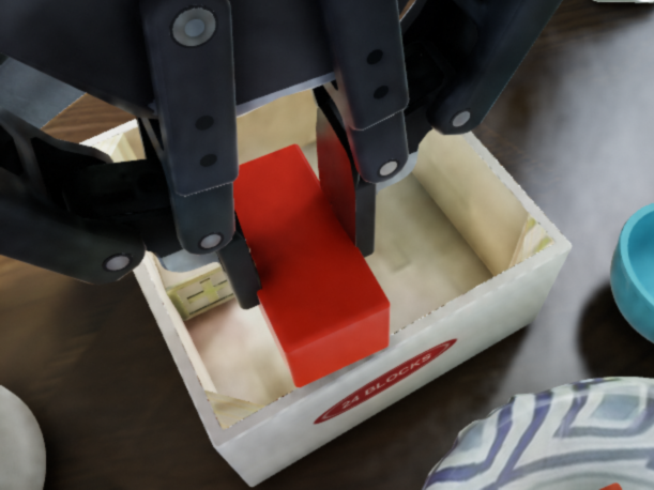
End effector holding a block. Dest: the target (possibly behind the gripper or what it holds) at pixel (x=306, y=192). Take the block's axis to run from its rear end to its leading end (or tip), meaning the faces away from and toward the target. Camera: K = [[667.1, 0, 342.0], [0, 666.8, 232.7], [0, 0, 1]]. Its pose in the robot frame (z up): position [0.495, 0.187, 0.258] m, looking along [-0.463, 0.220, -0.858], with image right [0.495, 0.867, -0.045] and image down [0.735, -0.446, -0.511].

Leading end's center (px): (301, 284)
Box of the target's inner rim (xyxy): [88, 25, 555, 431]
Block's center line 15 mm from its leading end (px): (297, 260)
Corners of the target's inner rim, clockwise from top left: (88, 147), (365, 25), (555, 243), (222, 431)
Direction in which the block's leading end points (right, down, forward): [0.04, 0.53, 0.85]
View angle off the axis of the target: 35°
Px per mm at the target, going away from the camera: 2.3
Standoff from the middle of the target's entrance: 14 mm
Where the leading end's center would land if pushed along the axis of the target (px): (306, 304)
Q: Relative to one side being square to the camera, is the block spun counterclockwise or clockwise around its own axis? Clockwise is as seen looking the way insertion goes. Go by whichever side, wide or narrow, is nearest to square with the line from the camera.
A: Counterclockwise
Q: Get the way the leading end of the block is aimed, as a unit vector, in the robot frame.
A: [0.01, -0.02, -1.00]
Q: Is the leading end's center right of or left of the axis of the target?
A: Left
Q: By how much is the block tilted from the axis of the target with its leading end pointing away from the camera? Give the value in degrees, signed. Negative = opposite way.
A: -1
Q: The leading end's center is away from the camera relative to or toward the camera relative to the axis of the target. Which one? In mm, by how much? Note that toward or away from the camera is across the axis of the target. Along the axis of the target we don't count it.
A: Toward, 43 mm
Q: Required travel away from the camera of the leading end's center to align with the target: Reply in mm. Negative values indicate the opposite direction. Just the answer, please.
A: 43
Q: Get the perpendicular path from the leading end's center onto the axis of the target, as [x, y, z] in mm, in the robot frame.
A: [-38.5, 20.8, 0.0]
